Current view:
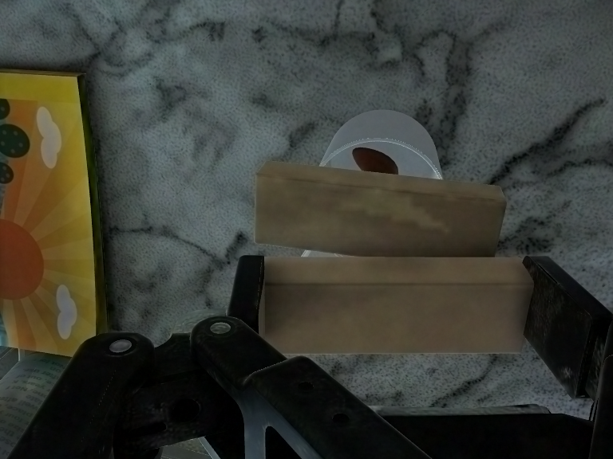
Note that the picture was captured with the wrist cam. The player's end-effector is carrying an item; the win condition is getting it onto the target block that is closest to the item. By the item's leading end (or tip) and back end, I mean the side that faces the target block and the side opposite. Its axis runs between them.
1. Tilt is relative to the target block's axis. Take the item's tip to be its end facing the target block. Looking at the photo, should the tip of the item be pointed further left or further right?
It should be pointed further right.
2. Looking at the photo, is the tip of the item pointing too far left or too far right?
It's pointing too far left.
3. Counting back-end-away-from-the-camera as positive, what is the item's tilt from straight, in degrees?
3 degrees
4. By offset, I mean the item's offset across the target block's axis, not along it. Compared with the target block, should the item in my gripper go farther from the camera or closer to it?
It should go closer to the camera.
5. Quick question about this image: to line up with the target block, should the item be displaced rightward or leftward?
It should be displaced leftward.
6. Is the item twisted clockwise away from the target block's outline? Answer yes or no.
No
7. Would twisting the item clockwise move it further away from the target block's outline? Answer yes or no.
No
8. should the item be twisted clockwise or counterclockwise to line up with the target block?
clockwise
